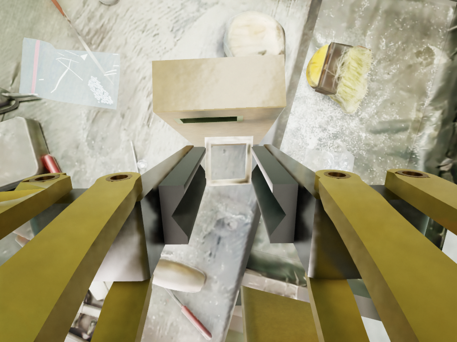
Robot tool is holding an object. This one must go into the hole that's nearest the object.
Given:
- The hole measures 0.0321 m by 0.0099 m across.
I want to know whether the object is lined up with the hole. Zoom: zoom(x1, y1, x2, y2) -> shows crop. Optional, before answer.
zoom(170, 90, 330, 250)
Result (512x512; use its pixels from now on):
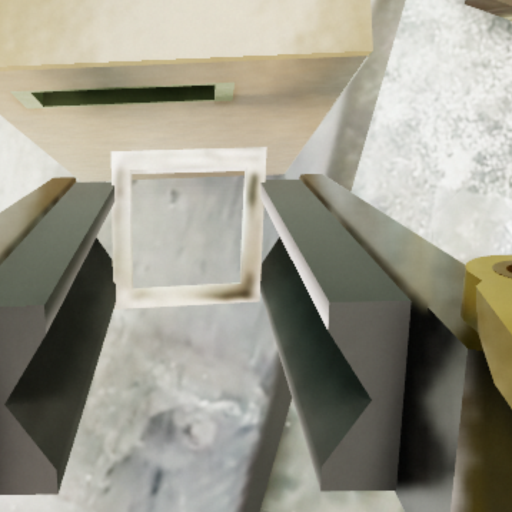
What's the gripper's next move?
Twist the object 2° counterclockwise, as seen from its back end. Shift the object 11.1 mm left and 2.5 mm towards the camera. Then guide it straight in.
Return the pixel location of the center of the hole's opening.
(125, 96)
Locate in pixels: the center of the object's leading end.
(188, 152)
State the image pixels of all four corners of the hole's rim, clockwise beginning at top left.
(30, 92), (215, 84), (214, 99), (43, 106)
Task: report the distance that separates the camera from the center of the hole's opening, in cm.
13.0 cm
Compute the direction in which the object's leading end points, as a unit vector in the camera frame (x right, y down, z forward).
[-0.03, -1.00, 0.00]
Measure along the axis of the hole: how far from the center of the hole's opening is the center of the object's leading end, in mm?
9.9 mm
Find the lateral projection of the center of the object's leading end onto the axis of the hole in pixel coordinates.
(127, 151)
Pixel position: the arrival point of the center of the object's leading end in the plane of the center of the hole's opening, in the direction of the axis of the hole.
(186, 98)
